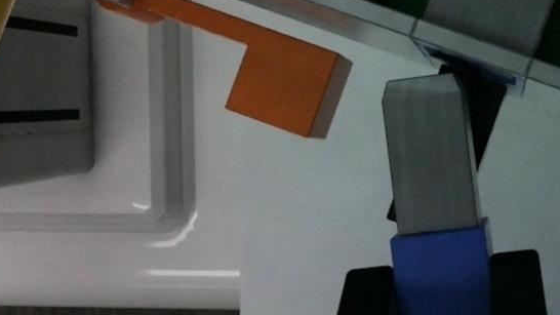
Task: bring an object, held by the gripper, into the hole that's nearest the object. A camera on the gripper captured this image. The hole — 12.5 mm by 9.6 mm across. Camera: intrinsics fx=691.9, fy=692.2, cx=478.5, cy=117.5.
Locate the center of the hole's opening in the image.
(471, 66)
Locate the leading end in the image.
(423, 77)
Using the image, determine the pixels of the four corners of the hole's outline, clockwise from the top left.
(427, 46), (512, 76), (511, 84), (435, 56)
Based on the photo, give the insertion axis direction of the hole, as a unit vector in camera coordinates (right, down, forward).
[0.34, -0.94, 0.04]
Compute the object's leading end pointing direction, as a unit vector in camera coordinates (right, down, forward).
[-0.12, -0.99, 0.01]
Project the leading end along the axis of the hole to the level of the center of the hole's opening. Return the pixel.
(432, 51)
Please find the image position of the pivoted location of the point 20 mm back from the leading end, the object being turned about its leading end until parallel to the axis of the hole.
(377, 200)
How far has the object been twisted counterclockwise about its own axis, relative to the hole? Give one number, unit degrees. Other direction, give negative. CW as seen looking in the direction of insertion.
1
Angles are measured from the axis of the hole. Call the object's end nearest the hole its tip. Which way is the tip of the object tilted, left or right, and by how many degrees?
Left, 27 degrees
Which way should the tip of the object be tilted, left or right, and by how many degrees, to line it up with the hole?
Right, 27 degrees
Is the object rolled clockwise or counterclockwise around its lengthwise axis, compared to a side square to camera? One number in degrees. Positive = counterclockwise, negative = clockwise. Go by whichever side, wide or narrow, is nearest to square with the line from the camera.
8
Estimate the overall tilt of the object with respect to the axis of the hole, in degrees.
27
